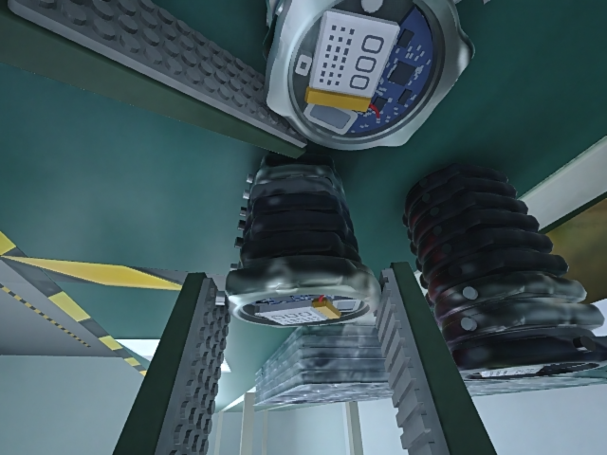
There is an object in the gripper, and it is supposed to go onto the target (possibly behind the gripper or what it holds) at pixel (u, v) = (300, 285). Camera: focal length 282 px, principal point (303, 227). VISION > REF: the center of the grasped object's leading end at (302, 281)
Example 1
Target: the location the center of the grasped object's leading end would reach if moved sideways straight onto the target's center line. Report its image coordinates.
(300, 297)
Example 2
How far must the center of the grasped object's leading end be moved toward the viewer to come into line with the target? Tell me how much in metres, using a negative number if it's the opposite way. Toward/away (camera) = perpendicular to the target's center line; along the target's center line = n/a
-0.014
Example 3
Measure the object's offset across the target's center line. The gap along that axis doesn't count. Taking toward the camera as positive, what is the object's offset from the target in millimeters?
14 mm
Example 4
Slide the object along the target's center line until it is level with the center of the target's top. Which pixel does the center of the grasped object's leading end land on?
(302, 268)
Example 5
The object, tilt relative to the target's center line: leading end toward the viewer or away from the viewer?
toward
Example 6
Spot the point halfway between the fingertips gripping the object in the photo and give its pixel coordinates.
(299, 292)
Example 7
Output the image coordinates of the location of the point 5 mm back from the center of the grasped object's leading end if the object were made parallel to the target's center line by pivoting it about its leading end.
(303, 297)
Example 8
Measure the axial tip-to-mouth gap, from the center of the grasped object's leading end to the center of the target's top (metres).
0.005
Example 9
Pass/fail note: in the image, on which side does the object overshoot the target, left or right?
Right
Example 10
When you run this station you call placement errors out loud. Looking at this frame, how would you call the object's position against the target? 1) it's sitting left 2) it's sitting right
2
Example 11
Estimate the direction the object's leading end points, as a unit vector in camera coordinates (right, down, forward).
[-0.04, -0.87, 0.50]
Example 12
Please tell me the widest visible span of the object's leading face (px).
143
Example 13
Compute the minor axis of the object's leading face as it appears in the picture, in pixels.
48
